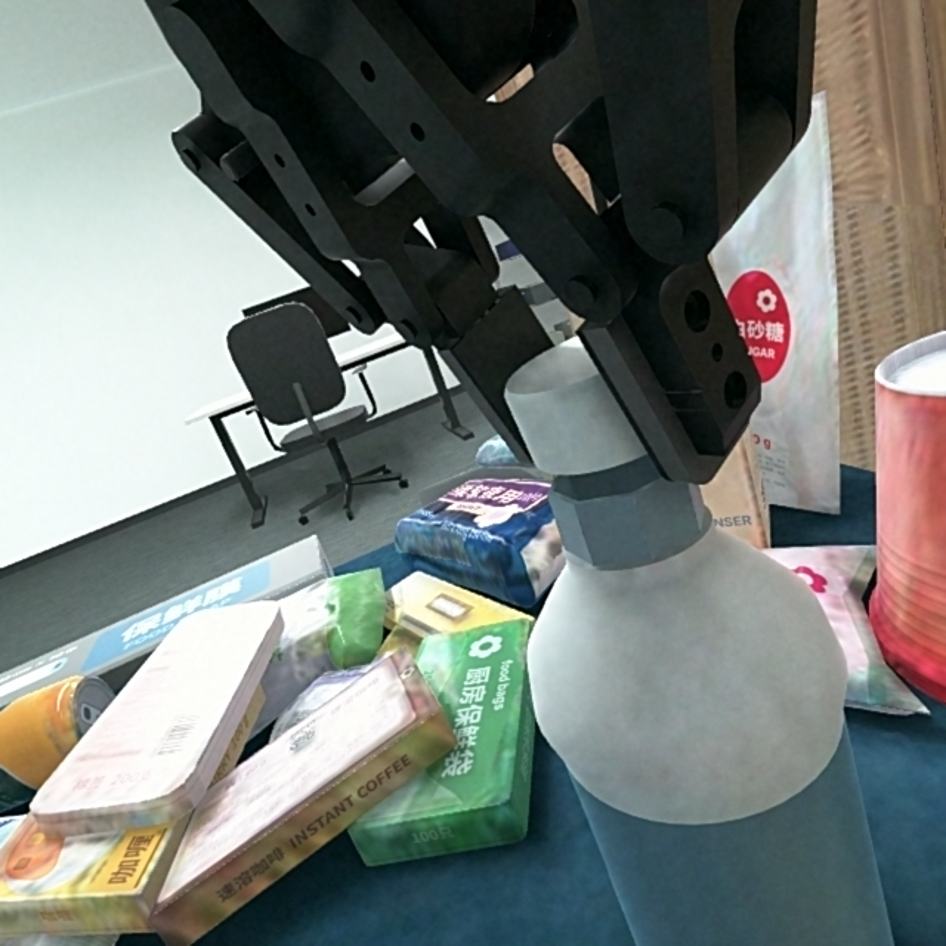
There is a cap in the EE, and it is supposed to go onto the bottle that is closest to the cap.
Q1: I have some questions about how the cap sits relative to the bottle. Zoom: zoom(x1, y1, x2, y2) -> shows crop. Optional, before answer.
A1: zoom(490, 320, 740, 570)
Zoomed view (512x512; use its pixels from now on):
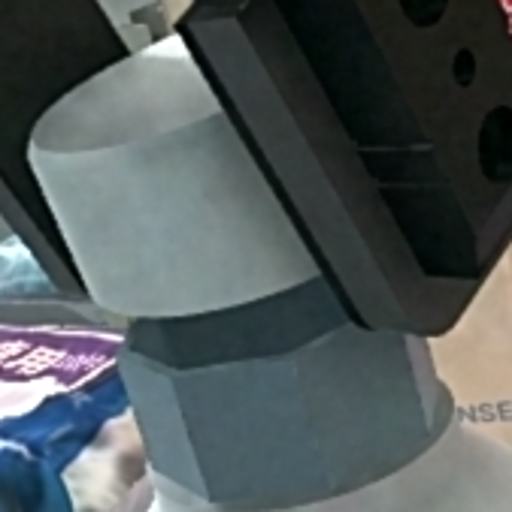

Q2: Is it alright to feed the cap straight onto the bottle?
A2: Not yet. Tilt the cap's top 4.3 degrees to the right and 4.7 degrees away from the viewer, pivoting on its lower end. Shift the cap 2 mm to the left and 4 mm toward the viewer. Then guide it straight on.

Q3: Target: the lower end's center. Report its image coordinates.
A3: (251, 223)

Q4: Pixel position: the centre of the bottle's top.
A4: (258, 307)

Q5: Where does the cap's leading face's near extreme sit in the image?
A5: (275, 293)

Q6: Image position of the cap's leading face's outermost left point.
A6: (88, 284)

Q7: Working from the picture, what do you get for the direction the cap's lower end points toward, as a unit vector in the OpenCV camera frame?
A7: [0.41, 0.85, 0.34]

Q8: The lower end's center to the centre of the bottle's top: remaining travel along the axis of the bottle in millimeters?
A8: 7 mm

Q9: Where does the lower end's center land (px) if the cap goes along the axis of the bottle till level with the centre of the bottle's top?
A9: (271, 289)

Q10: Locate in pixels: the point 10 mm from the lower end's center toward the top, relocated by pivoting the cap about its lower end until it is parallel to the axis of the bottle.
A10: (225, 132)

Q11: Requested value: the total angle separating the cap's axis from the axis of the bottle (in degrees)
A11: 6.3 degrees
